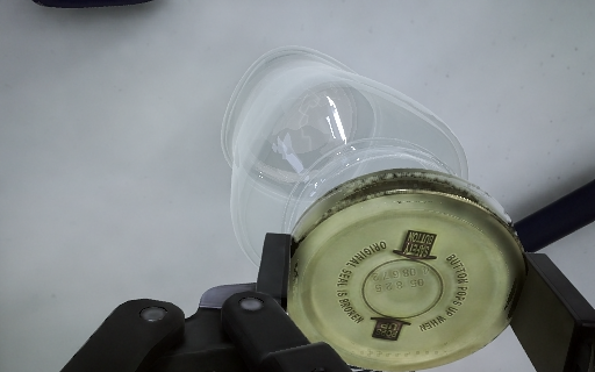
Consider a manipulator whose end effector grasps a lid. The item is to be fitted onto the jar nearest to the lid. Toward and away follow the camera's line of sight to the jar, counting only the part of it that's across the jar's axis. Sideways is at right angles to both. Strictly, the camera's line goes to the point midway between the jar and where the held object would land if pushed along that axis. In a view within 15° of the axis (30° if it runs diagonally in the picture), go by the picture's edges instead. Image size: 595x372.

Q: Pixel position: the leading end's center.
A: (399, 265)

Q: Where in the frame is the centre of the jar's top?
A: (385, 246)

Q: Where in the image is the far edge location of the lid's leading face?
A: (452, 334)

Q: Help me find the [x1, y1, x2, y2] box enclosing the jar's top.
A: [289, 152, 477, 330]

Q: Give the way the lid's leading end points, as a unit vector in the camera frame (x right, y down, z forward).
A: [0.04, -0.55, 0.84]

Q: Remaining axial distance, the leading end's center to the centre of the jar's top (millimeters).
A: 13 mm

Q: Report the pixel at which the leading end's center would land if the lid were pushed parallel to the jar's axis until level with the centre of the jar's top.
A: (385, 246)

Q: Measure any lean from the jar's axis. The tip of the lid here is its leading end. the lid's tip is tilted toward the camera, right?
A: yes

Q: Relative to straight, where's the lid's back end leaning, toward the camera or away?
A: It's leaning away from the camera.

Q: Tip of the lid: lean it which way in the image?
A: Left

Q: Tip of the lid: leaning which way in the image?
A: Right
